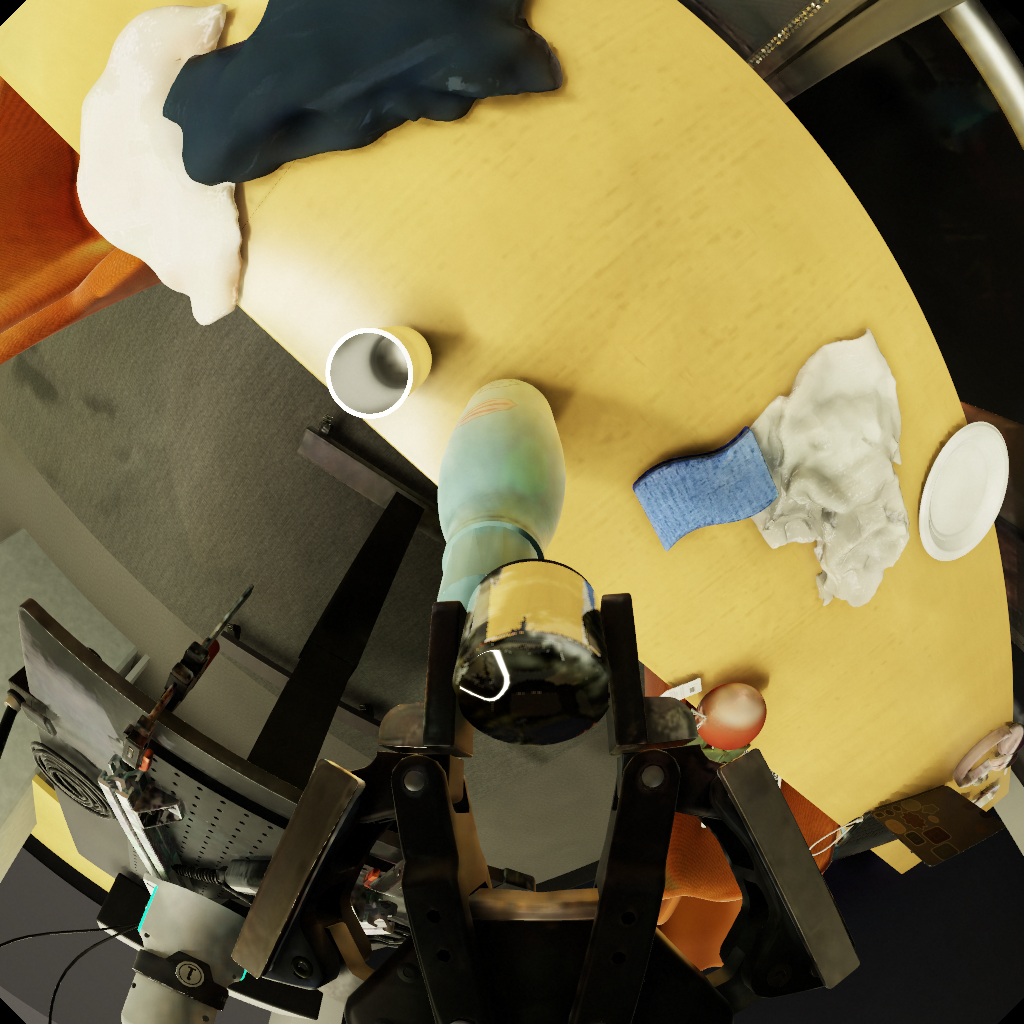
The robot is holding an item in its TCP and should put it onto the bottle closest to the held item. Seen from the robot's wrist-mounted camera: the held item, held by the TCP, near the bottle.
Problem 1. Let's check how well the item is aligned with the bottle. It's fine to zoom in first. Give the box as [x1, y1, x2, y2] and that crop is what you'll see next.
[400, 470, 700, 770]
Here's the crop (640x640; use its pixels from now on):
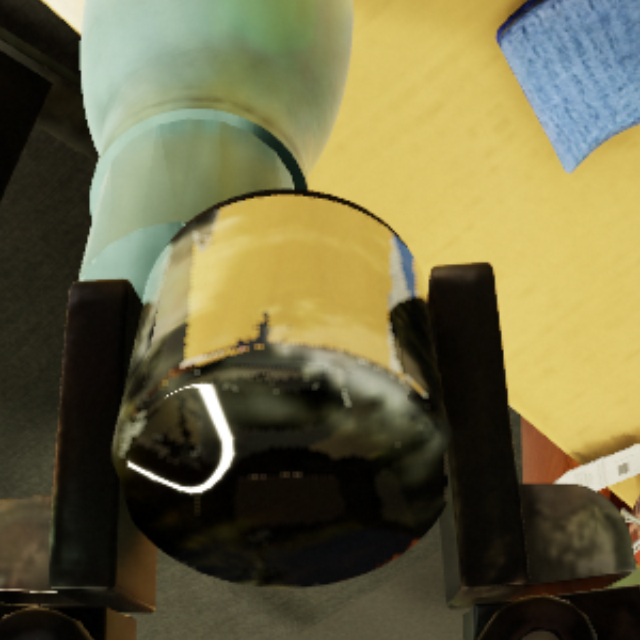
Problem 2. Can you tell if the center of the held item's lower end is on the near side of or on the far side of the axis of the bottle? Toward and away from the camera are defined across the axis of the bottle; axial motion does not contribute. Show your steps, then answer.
Leading end at [286, 305], bottle at [190, 321]
Gap along the axis ≈ 2.5 mm
Pushed straight on, it lands at [286, 294]
Its miss has a component of 29.9 px to the near side
Scale that way ≈ 5.96 px/mm
Offset = 29.9 / 5.96 = 5.0 mm
Answer: near side
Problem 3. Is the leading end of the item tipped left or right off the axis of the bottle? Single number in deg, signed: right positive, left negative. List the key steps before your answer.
Leading end at [286, 305]
30 mm back along its center line: [287, 468]
If it were straight, that would be at [292, 464]
The difference has a component of 5.0 px left
At about 9.2 px/mm, that's 5.0 / 9.2 = 0.5 mm
Its rear end leans asin(0.5 / 30) = 1° that way, so its leading end points right
Answer: +1
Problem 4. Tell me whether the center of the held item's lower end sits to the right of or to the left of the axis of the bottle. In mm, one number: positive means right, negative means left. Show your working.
Leading end at [286, 305], bottle at [190, 321]
Gap along the axis ≈ 2.5 mm
Pushed straight on, it lands at [286, 294]
Its miss has a component of 95.2 px right
Scale that way ≈ 7.4 px/mm
Offset = 95.2 / 7.4 = 12.9 mm
Answer: +12.9
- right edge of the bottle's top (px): [308, 325]
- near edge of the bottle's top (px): [190, 221]
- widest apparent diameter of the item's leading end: 273 px
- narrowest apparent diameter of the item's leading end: 217 px
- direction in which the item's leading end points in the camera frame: [0.04, -0.42, 0.91]
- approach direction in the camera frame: [0.02, -0.40, 0.92]
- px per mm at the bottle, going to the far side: 5.8
